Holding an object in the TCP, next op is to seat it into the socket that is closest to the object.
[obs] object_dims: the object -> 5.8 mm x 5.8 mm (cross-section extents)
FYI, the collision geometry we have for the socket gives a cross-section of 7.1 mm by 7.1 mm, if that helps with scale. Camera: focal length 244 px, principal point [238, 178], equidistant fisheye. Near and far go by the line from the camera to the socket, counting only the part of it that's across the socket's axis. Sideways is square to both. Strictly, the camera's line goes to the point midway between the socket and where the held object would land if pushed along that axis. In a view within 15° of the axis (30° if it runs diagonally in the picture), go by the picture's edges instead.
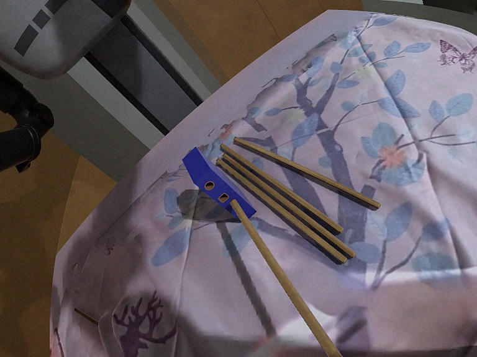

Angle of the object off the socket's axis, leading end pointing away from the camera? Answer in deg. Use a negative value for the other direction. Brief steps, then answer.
If it were straight, the object would be seen about 44° from end-on
It's seen about 40° from end-on
Its back end leans 44 - 40 = 4° nearer to the camera, so its leading end points further from the camera
=> +4
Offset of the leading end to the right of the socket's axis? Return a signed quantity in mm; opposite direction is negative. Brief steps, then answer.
Leading end at [232, 201], socket at [223, 197]
Gap along the axis ≈ 9.8 mm
Pushed straight in, it lands at [228, 195]
Its miss has a component of 5.6 px to the right
Scale that way ≈ 1.14 px/mm
Offset = 5.6 / 1.14 = 4.9 mm
=> +4.9
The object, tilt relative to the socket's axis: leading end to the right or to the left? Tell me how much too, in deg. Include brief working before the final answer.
Leading end at [232, 201]
50 mm back along its center line: [257, 239]
If it were straight, that would be at [260, 241]
The difference has a component of 1.7 px to the left
At about 1.42 px/mm, that's 1.7 / 1.42 = 1.2 mm
Its back end leans asin(1.2 / 50) = 1° that way, so its leading end points to the right
=> Right, 1°
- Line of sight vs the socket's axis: 42°
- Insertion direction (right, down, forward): [-0.41, -0.51, 0.76]
